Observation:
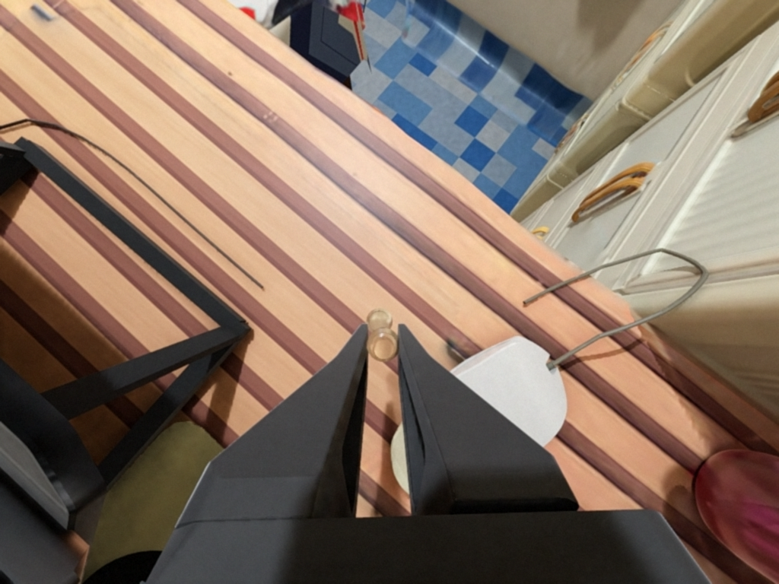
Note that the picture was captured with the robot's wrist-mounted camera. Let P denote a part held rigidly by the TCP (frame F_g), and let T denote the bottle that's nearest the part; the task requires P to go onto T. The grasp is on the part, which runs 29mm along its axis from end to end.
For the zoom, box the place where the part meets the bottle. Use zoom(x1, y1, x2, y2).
zoom(330, 290, 430, 390)
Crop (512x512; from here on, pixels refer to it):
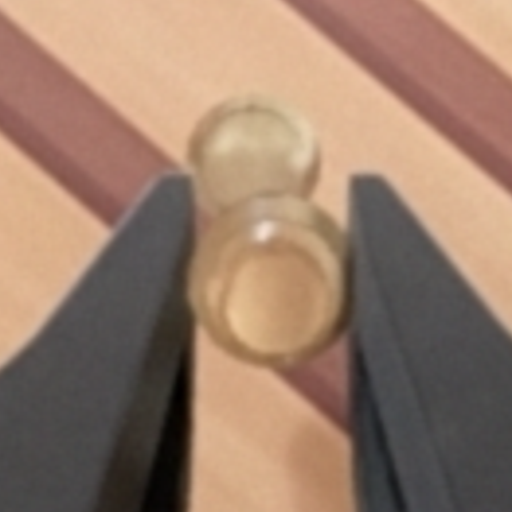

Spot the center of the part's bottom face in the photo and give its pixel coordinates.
[273, 267]

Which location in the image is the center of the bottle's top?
[250, 161]

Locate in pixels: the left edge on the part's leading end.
[196, 267]

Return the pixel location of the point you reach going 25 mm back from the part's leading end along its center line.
[275, 298]

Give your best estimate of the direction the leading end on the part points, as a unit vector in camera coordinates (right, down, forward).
[-0.03, 0.11, 0.99]

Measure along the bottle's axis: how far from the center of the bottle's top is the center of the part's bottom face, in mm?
Can't tell exactly from nearly end-on: roughly 0 to 6 mm. A side view would settle it.

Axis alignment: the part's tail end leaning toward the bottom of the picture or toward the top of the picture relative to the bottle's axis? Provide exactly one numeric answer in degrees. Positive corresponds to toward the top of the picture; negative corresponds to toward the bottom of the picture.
-1

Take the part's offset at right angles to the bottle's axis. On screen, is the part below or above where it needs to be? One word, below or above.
below

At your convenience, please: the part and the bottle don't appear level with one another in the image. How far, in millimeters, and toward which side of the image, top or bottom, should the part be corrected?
Toward the top, 10 mm

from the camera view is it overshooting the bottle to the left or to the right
to the right

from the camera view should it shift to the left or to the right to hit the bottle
to the left

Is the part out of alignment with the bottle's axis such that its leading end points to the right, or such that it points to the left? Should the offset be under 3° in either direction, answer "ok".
ok
